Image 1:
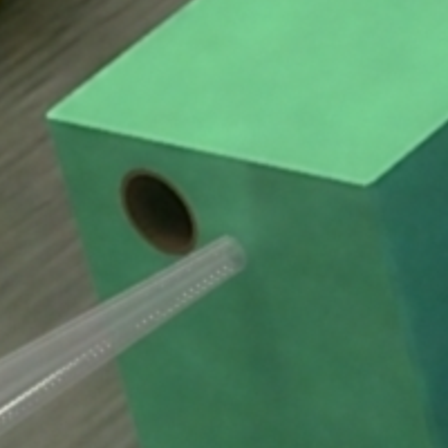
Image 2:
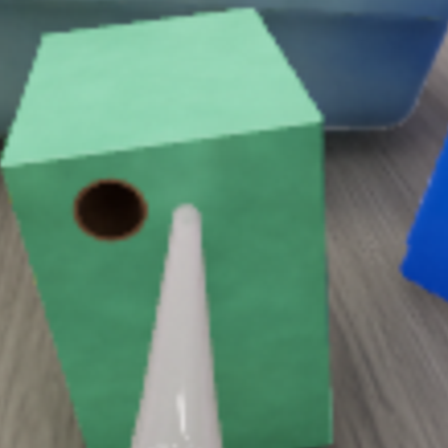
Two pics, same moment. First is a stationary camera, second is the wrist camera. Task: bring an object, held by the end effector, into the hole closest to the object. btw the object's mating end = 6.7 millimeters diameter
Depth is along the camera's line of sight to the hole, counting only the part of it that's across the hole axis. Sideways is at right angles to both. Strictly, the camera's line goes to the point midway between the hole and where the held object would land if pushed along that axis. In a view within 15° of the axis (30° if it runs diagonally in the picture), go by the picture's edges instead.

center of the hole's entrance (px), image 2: [110, 211]
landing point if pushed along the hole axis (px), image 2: [186, 212]
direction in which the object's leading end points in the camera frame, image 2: [-0.04, -0.46, 0.89]
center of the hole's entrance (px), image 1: [158, 212]
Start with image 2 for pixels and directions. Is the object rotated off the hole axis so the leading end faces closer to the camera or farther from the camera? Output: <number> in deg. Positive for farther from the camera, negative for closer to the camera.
4
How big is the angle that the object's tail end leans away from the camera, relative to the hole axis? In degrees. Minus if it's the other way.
-4
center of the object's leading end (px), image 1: [233, 252]
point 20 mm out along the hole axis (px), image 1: [5, 335]
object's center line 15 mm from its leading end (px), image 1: [105, 331]
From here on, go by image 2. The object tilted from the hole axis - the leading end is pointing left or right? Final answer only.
right
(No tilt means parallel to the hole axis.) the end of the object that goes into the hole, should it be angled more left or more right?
left
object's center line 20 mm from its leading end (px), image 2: [182, 312]
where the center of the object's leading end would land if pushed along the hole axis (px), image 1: [239, 247]
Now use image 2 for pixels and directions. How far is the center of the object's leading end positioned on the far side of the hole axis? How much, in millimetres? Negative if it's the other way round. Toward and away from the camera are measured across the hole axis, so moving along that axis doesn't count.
0.8
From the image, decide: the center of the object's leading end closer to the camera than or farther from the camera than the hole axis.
farther
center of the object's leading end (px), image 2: [186, 216]
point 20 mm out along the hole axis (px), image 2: [107, 317]
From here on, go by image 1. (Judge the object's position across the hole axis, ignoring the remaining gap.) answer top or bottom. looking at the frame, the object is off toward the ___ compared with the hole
bottom
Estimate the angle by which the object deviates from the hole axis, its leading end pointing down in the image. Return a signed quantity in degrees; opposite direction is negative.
6
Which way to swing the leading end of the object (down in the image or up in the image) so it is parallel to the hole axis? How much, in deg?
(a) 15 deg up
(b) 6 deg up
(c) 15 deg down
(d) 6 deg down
b
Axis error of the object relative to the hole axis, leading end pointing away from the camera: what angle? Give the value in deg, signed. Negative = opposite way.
-1
